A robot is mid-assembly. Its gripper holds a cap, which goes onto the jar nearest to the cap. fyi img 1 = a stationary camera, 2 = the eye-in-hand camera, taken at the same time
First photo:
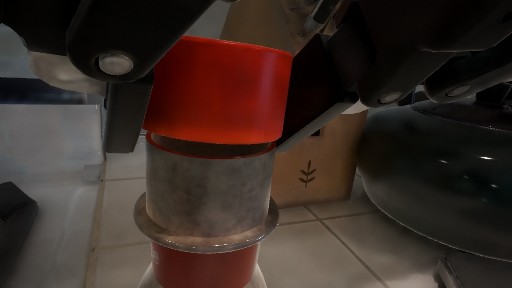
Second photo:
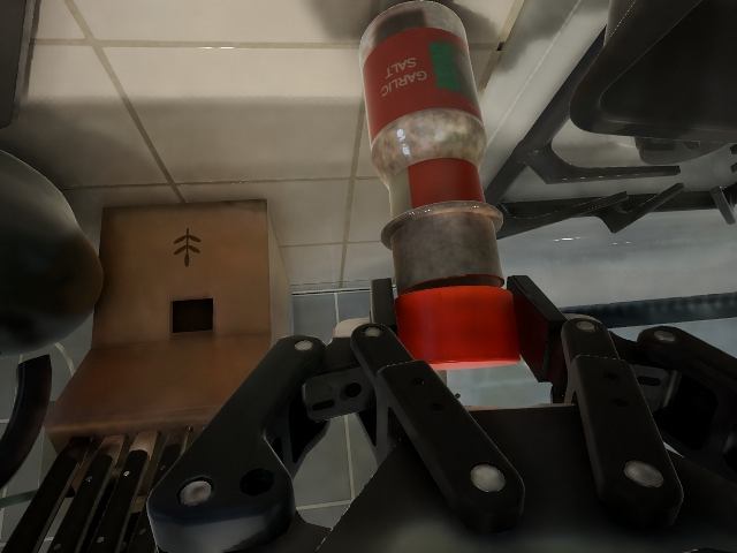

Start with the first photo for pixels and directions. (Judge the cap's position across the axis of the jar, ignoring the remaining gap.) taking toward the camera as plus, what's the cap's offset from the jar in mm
-2 mm
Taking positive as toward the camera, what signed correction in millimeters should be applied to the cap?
+2 mm
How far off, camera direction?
2 mm too far from the camera.
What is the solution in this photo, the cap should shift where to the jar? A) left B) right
B
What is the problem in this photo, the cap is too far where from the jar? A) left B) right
A
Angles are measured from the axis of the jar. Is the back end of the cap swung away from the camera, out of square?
Yes
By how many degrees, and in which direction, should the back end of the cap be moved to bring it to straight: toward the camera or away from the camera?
4°, toward the camera
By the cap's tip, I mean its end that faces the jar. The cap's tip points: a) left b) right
a
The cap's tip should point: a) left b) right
b
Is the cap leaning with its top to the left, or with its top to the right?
Top to the right
